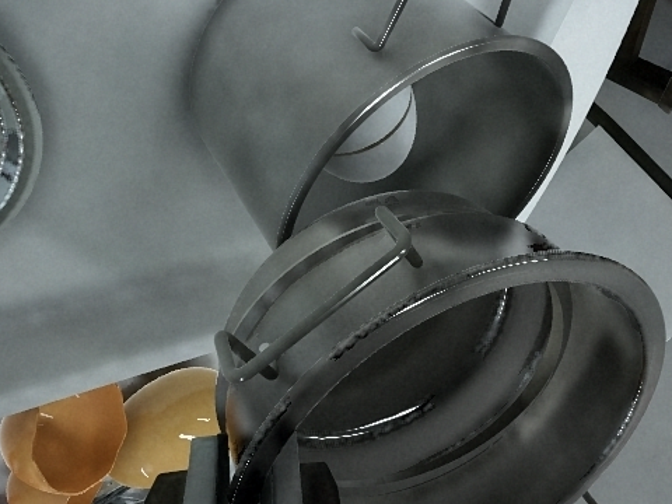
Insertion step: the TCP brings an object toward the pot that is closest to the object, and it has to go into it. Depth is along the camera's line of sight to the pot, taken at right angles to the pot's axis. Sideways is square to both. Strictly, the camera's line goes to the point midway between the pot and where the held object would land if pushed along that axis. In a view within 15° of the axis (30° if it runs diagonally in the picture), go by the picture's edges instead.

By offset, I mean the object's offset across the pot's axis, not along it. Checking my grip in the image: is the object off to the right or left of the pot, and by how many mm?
Left, 34 mm
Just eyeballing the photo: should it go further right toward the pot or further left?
It should go further right.
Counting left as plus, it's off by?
34 mm
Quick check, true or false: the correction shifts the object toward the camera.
True
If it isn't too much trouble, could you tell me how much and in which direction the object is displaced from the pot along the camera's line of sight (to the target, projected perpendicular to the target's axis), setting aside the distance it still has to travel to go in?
2 mm away from the camera
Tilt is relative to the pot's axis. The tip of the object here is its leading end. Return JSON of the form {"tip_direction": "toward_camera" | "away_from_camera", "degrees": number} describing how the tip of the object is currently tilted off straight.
{"tip_direction": "away_from_camera", "degrees": 18.2}
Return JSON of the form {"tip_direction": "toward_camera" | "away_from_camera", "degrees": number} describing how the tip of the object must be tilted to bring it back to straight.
{"tip_direction": "toward_camera", "degrees": 18.2}
